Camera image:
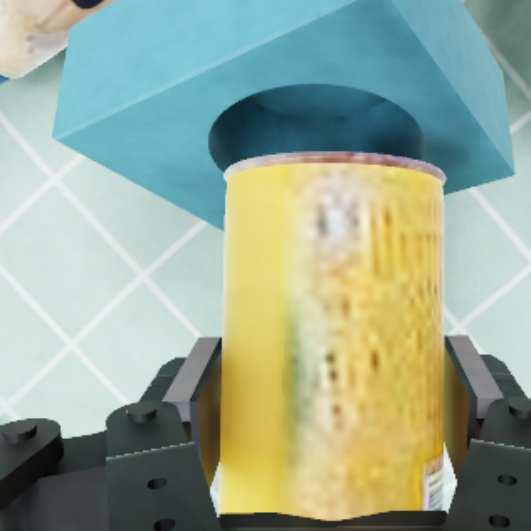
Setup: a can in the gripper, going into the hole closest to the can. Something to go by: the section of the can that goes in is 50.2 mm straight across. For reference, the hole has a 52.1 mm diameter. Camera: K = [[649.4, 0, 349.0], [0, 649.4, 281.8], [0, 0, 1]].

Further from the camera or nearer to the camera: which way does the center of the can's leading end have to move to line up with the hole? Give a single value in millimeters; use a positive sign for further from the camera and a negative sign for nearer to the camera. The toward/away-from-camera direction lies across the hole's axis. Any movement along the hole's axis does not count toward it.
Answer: 6.2
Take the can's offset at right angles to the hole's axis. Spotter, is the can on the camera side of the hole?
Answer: Yes
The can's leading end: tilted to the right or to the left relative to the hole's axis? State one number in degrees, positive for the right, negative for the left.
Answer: 1
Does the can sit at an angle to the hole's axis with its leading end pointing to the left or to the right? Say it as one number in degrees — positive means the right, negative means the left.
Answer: 1
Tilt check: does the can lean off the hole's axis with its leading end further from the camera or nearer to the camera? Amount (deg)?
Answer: 19 degrees nearer
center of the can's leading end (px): [335, 176]
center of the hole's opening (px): [317, 152]
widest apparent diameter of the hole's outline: 217 px
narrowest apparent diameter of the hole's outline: 119 px
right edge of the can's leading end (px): [444, 177]
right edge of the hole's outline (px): [423, 152]
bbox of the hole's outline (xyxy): [208, 83, 424, 202]
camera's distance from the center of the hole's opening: 16.2 cm
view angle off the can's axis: 79 degrees
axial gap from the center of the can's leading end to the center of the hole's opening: 10.2 mm
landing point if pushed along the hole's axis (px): [335, 138]
